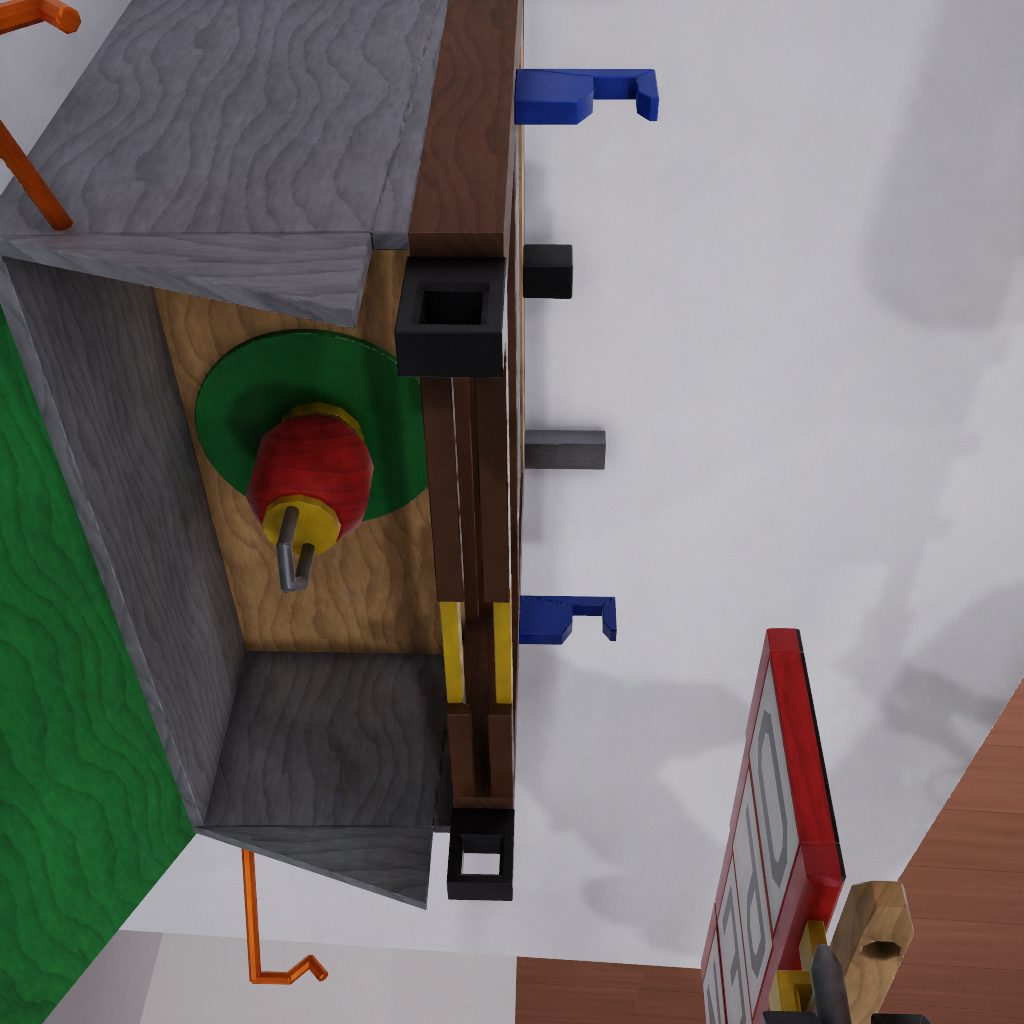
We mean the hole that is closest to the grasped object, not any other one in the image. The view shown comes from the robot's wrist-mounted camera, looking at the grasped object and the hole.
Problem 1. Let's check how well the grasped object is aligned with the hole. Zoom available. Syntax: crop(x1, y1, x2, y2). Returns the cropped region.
crop(730, 764, 990, 1024)
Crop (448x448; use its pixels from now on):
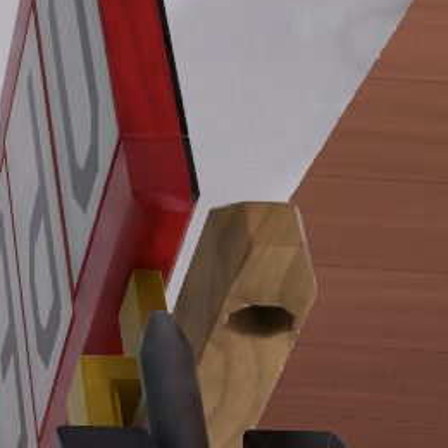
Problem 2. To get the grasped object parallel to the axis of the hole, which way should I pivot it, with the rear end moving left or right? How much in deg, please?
right, 1 degree
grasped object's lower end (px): (159, 312)
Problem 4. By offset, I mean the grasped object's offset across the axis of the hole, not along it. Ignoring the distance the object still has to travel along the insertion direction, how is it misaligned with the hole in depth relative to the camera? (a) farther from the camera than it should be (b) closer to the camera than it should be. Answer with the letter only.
b
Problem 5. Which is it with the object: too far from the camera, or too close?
Too close to the camera, 7.3 mm.
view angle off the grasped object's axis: 68 degrees
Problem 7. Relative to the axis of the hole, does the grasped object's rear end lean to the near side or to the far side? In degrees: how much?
far side, 4 degrees
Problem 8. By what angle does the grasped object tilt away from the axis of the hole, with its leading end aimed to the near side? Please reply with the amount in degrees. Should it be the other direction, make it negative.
4
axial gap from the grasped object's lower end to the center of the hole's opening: 1.6 mm
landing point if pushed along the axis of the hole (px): (156, 297)
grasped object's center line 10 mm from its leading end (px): (175, 418)
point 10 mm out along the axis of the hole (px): (279, 421)
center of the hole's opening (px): (259, 321)
